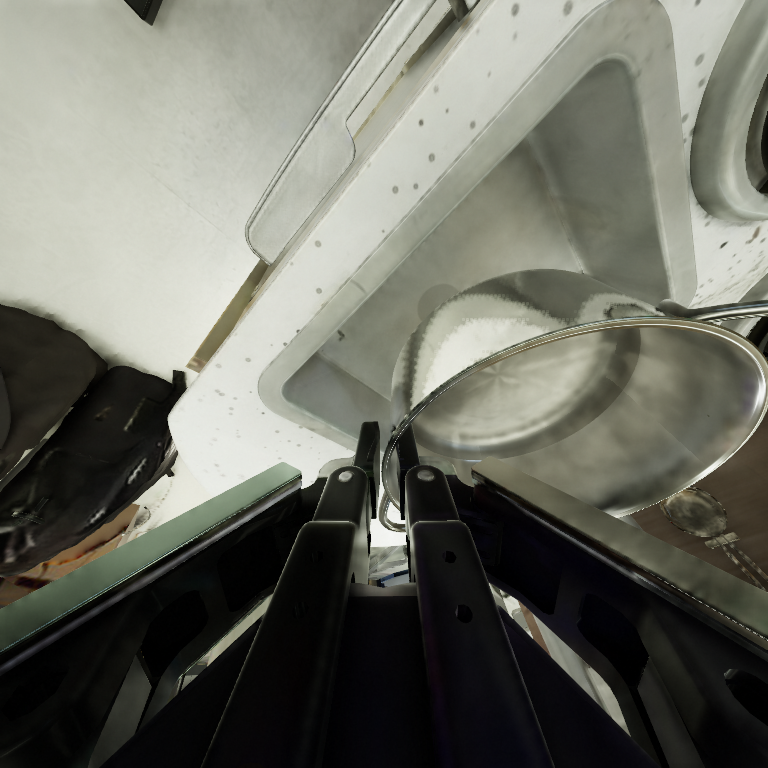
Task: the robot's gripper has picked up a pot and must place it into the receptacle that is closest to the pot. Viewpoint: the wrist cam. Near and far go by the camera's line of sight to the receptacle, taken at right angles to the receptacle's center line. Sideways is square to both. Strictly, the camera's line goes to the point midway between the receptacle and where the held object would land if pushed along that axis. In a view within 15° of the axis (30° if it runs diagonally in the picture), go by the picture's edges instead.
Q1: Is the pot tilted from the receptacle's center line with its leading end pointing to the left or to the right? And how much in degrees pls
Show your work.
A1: Leading end at (497, 373)
50 mm back along its center line: (535, 447)
If it were straight, that would be at (551, 446)
The difference has a component of 13.7 px to the left
At about 2.56 px/mm, that's 13.7 / 2.56 = 5.4 mm
Its rear end leans asin(5.4 / 50) = 6° that way, so its leading end points to the right
So: 6° right
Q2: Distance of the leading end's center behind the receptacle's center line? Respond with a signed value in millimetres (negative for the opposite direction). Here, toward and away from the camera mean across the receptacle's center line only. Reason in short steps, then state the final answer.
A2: Leading end at (497, 373), receptacle at (475, 353)
Gap along the axis ≈ 33.2 mm
Pushed straight in, it lands at (473, 342)
Its miss has a component of 9.5 px toward the viewer
Scale that way ≈ 1.14 px/mm
Offset = 9.5 / 1.14 = 8.3 mm
So: -8.3
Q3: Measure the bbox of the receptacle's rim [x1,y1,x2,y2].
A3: [271, 31, 675, 471]
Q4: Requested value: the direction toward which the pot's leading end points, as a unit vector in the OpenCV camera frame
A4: [-0.01, -0.65, 0.76]
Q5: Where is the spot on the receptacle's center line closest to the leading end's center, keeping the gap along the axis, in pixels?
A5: (497, 384)
